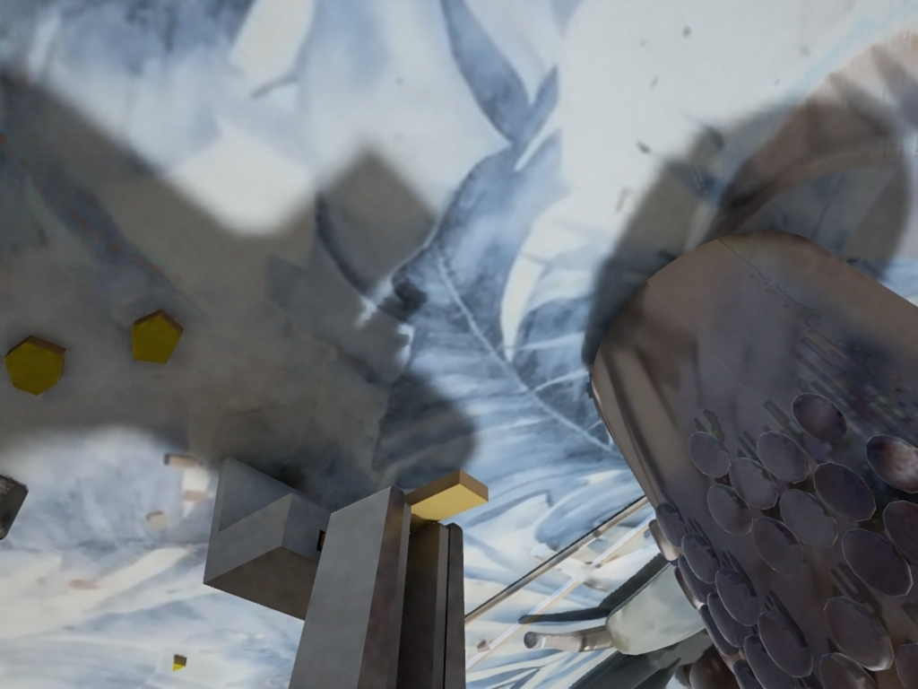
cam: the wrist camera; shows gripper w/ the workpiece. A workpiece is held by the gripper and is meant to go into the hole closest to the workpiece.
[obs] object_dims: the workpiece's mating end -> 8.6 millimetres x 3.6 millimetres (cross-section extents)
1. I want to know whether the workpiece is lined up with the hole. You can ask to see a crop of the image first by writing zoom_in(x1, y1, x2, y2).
zoom_in(270, 510, 370, 610)
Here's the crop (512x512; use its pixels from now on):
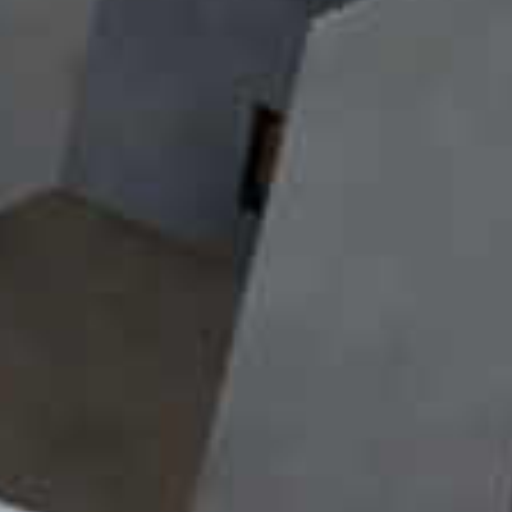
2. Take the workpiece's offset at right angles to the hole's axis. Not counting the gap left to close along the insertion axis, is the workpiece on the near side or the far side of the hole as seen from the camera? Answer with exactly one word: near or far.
near
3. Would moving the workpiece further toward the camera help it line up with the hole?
No
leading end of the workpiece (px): [319, 191]
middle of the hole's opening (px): [328, 190]
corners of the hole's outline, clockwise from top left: [255, 101], [414, 176], [400, 279], [237, 206]
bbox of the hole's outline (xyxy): [237, 101, 414, 279]
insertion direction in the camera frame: [-0.76, 0.46, 0.47]
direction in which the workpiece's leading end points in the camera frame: [-0.76, 0.44, 0.48]
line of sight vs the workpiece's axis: 43°
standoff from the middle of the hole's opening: 2.7 mm
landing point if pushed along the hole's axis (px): [283, 208]
